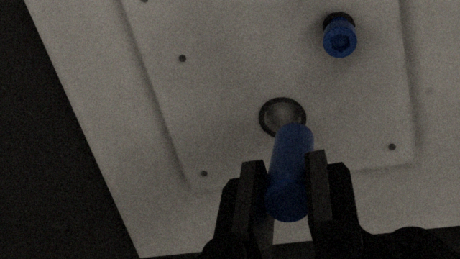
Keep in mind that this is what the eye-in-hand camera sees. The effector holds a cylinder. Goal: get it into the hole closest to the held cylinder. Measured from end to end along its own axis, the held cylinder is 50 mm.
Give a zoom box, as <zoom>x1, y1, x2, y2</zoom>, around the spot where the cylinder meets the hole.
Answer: <zoom>170, 0, 420, 250</zoom>
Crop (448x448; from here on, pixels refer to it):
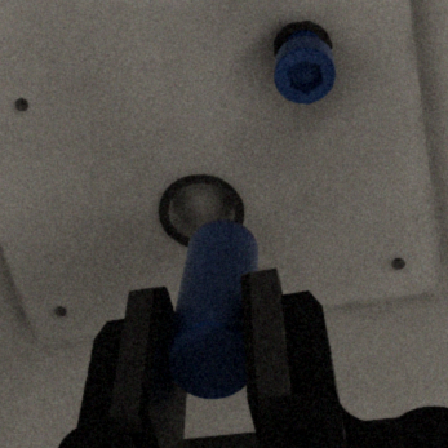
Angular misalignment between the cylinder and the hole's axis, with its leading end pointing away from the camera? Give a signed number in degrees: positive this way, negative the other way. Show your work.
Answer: If it were straight, the cylinder would be seen about 31° from end-on
It's seen about 23° from end-on
Its back end leans 31 - 23 = 8° closer to the camera, so its leading end points farther from the camera
Final answer: 8
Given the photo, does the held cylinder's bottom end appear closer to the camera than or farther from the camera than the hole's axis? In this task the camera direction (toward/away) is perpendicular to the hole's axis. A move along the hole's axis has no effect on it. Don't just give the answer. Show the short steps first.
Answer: Leading end at (223, 251), hole at (201, 212)
Gap along the axis ≈ 25.5 mm
Pushed straight in, it lands at (227, 198)
Its miss has a component of 17.4 px closer to the camera
Scale that way ≈ 3.48 px/mm
Offset = 17.4 / 3.48 = 5.0 mm
Final answer: closer
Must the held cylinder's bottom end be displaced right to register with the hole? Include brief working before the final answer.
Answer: Leading end at (223, 251), hole at (201, 212)
Gap along the axis ≈ 25.5 mm
Pushed straight in, it lands at (227, 198)
Its miss has a component of 24.6 px right
Scale that way ≈ 4.0 px/mm
Offset = 24.6 / 4.0 = 6.2 mm
Final answer: no
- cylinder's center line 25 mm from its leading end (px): (218, 299)
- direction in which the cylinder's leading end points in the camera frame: [0.14, -0.38, 0.91]
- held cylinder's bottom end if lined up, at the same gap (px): (194, 266)
